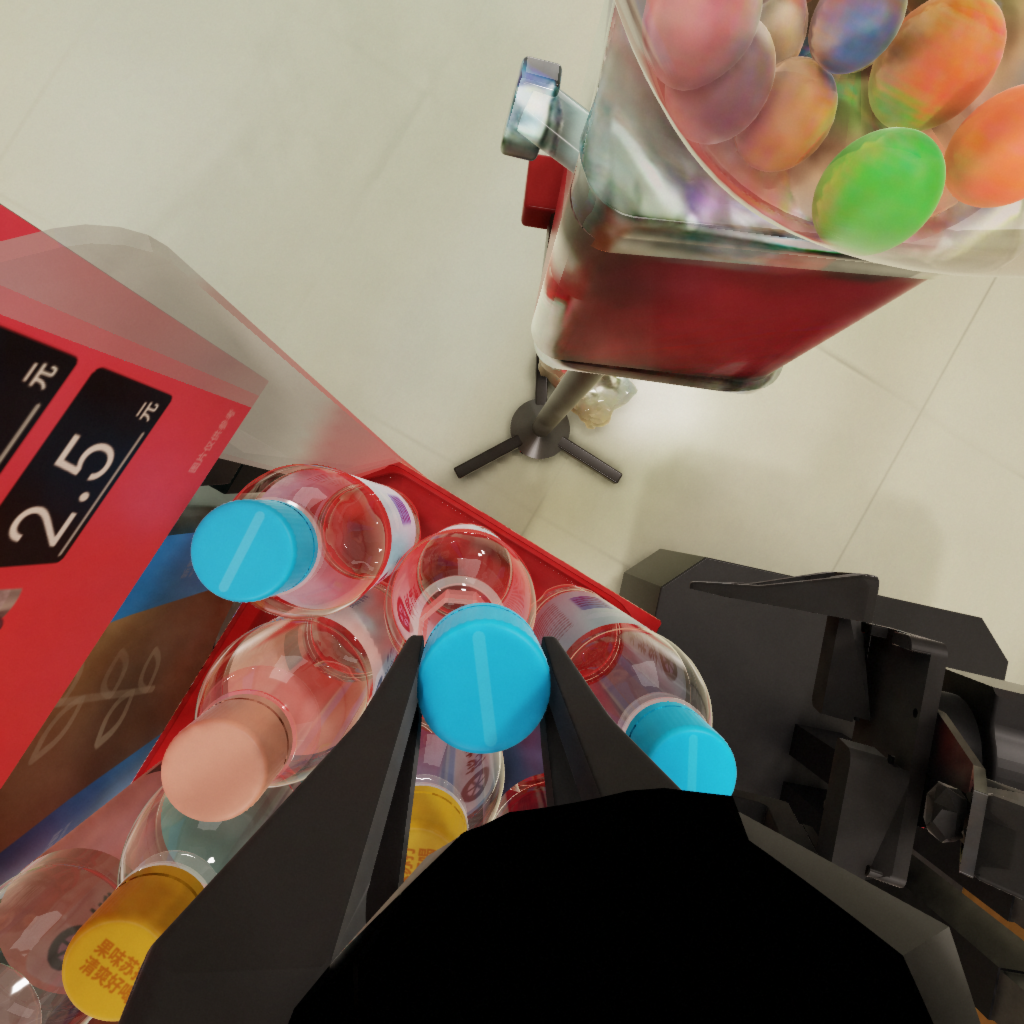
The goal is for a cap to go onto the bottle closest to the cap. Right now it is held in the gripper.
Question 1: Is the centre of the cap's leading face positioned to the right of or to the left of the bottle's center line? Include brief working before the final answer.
Leading end at (482, 661), bottle at (456, 637)
Gap along the axis ≈ 22.2 mm
Pushed straight on, it lands at (480, 640)
Its miss has a component of 23.9 px to the right
Scale that way ≈ 3.45 px/mm
Offset = 23.9 / 3.45 = 6.9 mm
=> right

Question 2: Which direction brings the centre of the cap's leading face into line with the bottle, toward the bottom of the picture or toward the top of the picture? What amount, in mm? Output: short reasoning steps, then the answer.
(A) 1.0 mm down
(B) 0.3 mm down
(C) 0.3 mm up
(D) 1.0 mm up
Leading end at (482, 661), bottle at (456, 637)
Gap along the axis ≈ 22.2 mm
Pushed straight on, it lands at (480, 640)
Its miss has a component of 3.5 px toward the bottom of the picture
Scale that way ≈ 3.44 px/mm
Offset = 3.5 / 3.44 = 1.0 mm
=> D

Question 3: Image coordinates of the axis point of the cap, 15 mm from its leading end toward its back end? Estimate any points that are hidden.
(484, 680)

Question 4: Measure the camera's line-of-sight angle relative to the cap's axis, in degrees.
16

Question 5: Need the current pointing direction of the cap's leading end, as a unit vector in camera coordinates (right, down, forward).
[-0.08, 0.01, 1.00]

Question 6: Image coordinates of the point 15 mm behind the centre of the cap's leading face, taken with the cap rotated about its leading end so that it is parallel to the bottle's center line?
(483, 680)
